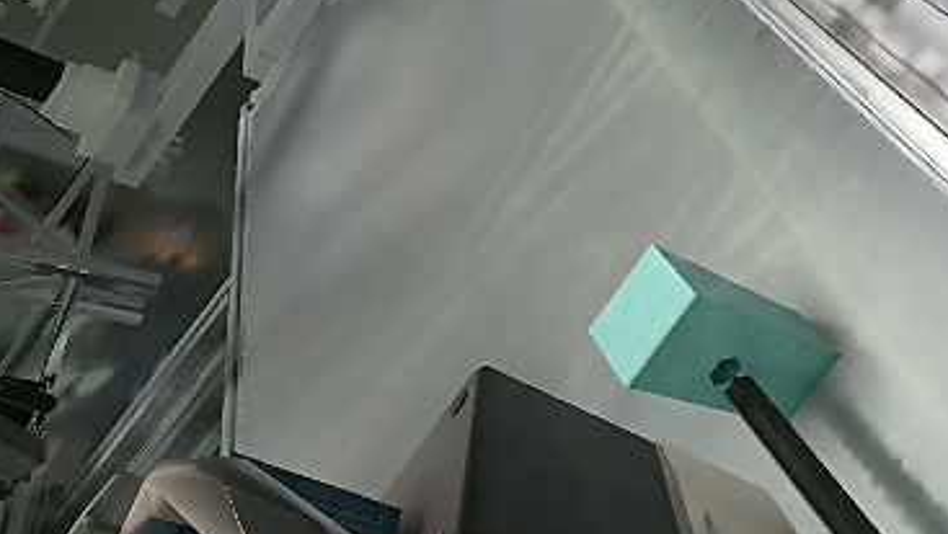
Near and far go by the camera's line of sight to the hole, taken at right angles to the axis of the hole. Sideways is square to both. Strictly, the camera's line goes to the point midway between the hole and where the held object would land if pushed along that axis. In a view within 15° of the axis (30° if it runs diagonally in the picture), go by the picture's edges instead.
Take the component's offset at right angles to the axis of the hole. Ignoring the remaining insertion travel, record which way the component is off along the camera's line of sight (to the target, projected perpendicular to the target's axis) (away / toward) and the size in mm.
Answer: Away, 3 mm
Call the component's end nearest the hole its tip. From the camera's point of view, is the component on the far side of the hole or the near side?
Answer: The far side
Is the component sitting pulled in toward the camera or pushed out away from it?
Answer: Pushed out away from the camera, 3 mm.
